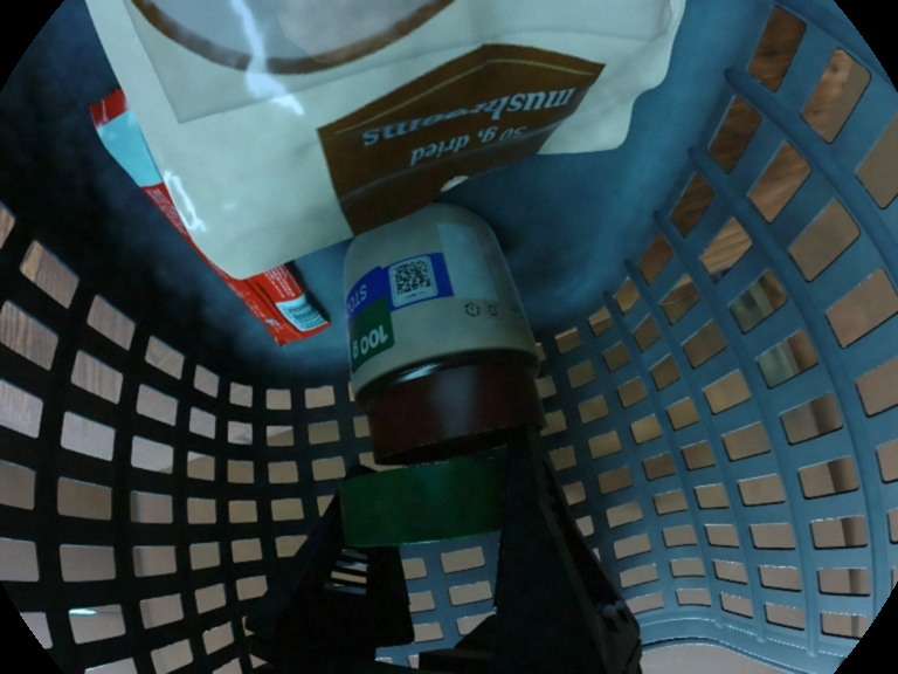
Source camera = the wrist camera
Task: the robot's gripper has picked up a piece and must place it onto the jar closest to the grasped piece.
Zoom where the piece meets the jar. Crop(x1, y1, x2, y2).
crop(200, 244, 630, 674)
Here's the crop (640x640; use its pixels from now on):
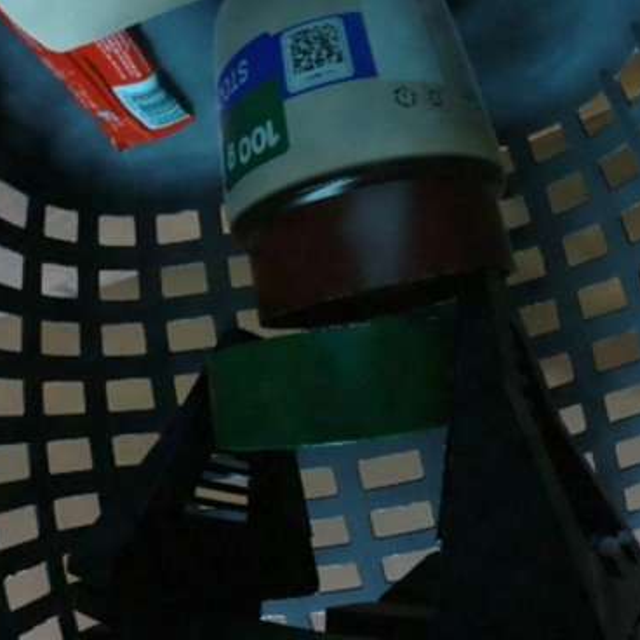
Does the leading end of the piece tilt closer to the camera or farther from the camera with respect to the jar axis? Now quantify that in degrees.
farther, 6°
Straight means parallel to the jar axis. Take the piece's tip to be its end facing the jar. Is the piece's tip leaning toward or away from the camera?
It's leaning away from the camera.
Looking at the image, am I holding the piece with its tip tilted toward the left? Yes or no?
No
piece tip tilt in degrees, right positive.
4
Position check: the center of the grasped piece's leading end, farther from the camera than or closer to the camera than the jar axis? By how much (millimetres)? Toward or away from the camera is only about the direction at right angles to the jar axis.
Hard to tell from this view: probably between 2 mm closer and 12 mm farther. I'd look again from closer, or from another side.
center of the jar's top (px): (390, 303)
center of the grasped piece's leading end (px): (352, 351)
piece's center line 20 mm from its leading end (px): (363, 434)
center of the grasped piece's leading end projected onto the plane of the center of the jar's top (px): (345, 316)
